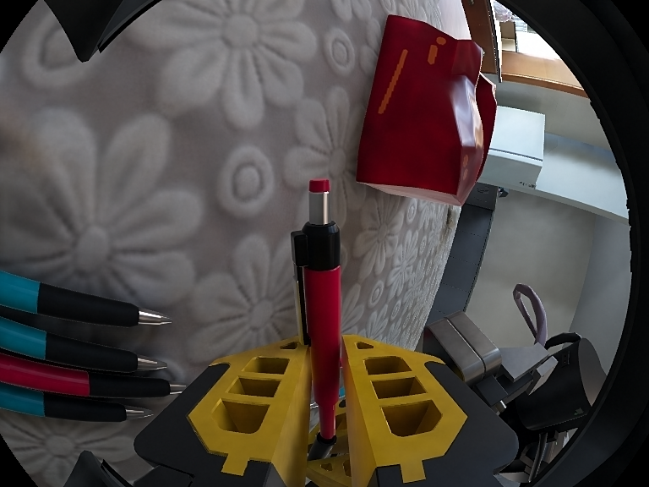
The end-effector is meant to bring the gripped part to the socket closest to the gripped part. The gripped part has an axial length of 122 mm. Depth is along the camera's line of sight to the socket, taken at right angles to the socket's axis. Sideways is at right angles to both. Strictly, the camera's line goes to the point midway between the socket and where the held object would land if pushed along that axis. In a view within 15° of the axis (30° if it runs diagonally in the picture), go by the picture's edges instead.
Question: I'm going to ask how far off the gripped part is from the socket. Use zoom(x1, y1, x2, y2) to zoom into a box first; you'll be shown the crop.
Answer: zoom(270, 370, 370, 470)
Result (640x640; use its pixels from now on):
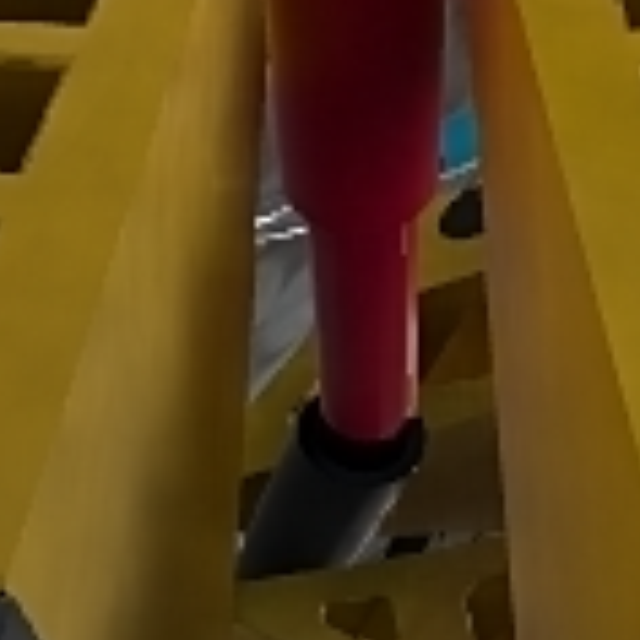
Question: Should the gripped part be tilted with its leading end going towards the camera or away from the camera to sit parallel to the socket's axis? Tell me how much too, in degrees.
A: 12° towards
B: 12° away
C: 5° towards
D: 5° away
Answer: C
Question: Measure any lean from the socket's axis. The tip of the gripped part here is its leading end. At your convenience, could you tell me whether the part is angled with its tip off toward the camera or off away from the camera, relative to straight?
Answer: Away
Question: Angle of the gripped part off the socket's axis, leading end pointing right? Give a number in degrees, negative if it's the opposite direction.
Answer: +12
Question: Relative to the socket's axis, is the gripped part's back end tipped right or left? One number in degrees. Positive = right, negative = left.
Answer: -12
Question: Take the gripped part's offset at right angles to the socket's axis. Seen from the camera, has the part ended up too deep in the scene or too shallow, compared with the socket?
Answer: Too deep
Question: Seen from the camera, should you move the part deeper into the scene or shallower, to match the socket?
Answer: Shallower
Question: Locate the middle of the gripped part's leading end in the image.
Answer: (368, 402)
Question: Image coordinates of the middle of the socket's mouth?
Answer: (361, 433)
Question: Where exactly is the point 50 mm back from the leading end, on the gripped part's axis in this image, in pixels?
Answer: (353, 35)
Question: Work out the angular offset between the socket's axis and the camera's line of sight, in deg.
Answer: 29°
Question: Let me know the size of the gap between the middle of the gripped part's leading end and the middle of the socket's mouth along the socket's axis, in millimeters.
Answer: 1.9 mm
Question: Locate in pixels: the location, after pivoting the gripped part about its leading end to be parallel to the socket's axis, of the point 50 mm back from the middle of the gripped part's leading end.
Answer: (543, 42)
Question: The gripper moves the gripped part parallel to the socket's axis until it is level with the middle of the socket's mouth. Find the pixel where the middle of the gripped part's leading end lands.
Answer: (363, 412)
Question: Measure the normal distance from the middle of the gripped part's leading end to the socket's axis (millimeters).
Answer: 2.1 mm
